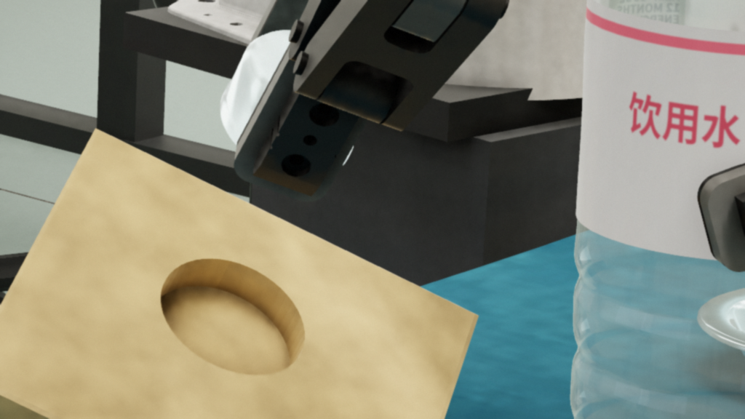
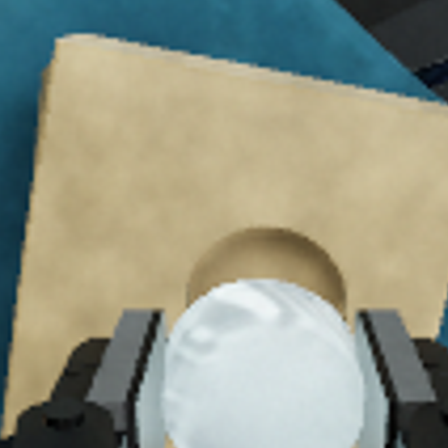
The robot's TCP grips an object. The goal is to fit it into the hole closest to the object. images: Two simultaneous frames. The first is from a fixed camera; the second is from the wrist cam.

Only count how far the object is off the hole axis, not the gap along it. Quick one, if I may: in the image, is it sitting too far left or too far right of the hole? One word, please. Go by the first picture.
left

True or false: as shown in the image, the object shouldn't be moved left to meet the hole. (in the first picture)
True

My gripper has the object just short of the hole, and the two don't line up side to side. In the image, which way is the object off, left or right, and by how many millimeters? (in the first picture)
Left, 9.9 mm

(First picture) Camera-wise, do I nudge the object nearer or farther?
farther
